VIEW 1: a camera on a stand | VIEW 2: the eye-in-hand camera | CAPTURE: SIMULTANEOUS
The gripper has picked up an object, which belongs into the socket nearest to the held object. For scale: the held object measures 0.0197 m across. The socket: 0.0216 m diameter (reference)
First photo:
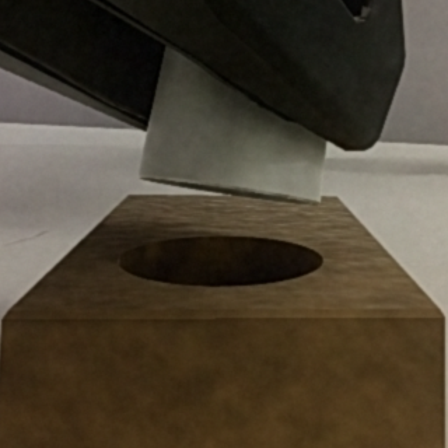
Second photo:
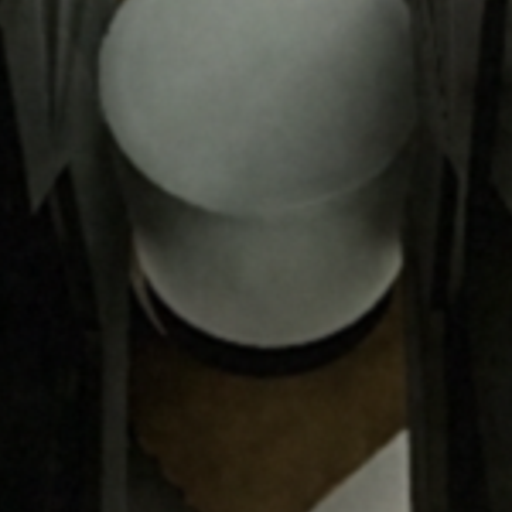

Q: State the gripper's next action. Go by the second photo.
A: Swing the object's upper end 13 deg down in the image, pivoting on its lower end. Then slide it straight in.
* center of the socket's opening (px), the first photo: (222, 257)
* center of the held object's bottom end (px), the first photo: (229, 192)
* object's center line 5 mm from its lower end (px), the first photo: (236, 145)
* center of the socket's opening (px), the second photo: (266, 232)
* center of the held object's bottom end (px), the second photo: (271, 213)
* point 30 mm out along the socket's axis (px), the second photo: (256, 139)
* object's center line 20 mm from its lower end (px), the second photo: (263, 73)
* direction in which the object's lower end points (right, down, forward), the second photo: [0.01, 0.47, 0.88]
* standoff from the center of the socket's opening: 6.9 mm
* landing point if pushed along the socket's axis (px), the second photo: (272, 229)
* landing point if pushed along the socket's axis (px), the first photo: (227, 257)
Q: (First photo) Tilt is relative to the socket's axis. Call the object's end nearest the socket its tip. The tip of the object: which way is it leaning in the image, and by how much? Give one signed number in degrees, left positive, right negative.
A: 8°
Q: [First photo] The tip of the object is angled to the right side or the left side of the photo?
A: It is angled to the left side.
